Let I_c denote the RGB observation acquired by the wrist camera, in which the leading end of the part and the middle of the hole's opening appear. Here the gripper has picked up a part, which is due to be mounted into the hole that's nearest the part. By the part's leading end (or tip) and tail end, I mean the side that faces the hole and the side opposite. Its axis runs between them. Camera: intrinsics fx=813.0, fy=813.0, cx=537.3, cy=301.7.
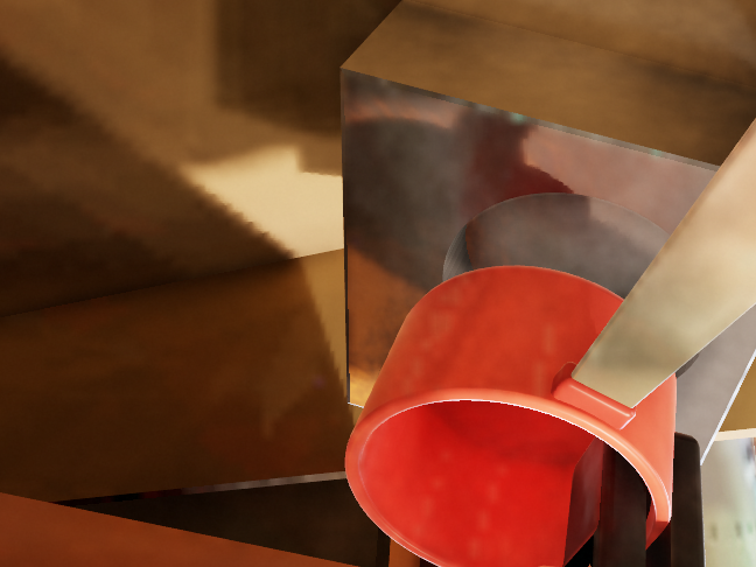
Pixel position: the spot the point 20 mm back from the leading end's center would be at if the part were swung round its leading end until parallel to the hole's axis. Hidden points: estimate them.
[509, 448]
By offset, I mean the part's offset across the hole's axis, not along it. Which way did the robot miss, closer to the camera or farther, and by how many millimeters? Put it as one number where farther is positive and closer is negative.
-4 mm
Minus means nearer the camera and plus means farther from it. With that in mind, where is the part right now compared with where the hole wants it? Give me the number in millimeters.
-4 mm
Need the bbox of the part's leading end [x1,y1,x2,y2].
[409, 261, 671, 450]
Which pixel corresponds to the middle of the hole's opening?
[572, 307]
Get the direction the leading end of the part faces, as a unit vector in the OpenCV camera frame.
[0.17, -0.66, 0.73]
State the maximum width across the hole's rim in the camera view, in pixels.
274
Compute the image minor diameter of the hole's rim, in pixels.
199
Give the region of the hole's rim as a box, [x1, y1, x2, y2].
[442, 192, 711, 400]
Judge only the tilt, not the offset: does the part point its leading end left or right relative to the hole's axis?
left
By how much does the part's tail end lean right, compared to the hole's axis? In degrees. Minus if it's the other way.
+3.2
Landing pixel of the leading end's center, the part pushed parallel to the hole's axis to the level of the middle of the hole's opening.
[562, 288]
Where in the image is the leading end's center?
[537, 365]
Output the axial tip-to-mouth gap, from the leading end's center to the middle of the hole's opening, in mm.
23
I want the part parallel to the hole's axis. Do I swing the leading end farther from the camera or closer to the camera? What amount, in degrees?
0.8° closer
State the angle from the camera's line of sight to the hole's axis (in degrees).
43.2
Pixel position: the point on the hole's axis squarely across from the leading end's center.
[548, 384]
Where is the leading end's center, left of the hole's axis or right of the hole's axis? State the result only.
left
